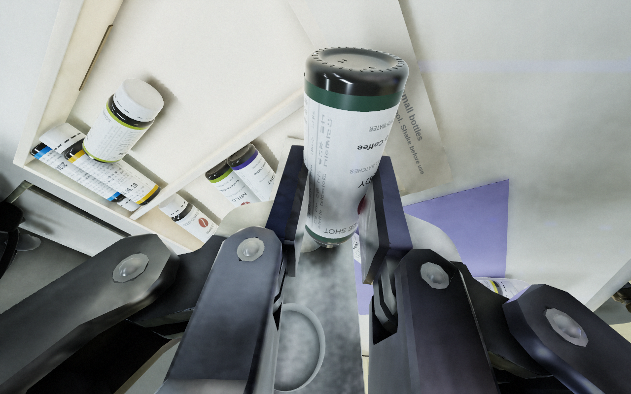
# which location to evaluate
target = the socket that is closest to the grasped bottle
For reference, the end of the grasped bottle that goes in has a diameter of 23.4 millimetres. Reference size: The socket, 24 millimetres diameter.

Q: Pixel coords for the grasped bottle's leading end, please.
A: [328, 232]
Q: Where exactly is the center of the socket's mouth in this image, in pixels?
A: [302, 229]
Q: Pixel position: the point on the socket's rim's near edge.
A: [294, 251]
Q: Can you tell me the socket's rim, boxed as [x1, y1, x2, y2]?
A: [277, 209, 326, 252]
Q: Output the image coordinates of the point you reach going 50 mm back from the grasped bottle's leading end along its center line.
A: [344, 137]
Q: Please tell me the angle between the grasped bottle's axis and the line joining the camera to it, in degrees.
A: 34°
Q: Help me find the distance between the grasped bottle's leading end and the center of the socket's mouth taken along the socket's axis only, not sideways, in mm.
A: 3 mm
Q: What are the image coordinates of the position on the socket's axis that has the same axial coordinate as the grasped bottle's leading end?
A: [303, 225]
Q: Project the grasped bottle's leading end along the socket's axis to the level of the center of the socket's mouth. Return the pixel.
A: [327, 235]
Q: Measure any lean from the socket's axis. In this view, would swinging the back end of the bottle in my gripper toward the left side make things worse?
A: Yes
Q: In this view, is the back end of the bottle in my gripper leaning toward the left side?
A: Yes
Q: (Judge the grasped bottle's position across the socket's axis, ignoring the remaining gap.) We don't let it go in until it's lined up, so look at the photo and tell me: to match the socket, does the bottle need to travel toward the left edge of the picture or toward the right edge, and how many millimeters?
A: Toward the left edge, 12 mm
